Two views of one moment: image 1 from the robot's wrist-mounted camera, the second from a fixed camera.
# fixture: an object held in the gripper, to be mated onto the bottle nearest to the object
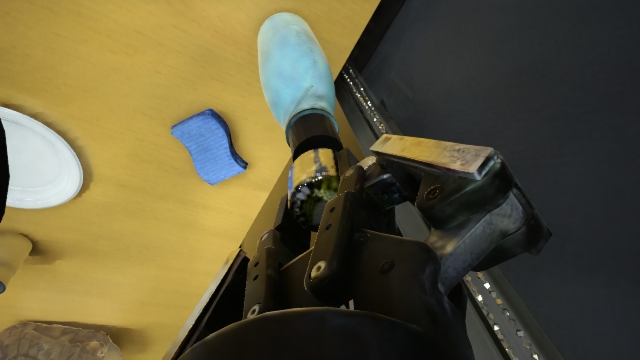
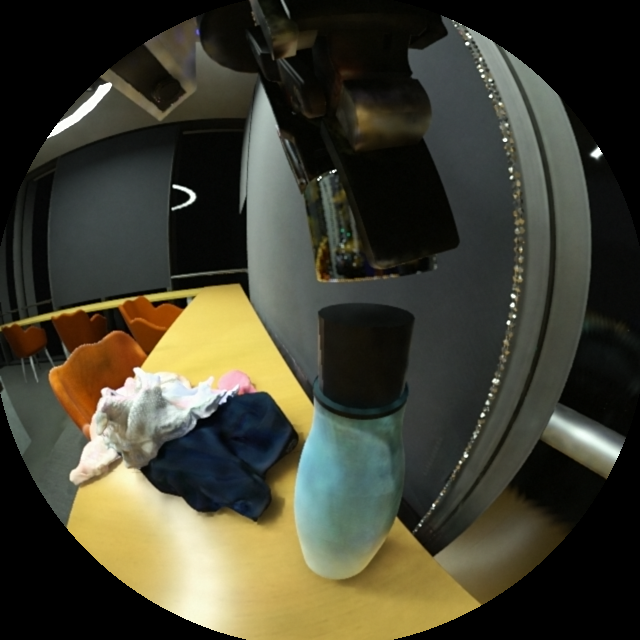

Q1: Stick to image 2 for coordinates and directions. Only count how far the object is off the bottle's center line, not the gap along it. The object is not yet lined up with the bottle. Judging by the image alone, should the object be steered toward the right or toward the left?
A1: Toward the left

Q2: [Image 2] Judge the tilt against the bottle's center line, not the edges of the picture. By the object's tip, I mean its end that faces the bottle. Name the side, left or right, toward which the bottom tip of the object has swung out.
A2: right

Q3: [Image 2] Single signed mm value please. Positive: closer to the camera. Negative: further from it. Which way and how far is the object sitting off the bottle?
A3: 3

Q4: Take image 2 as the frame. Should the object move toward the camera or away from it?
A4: away

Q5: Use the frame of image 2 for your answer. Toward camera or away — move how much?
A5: 3 mm away from the camera.

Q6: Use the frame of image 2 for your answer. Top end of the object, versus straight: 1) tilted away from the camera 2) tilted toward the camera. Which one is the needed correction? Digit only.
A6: 1
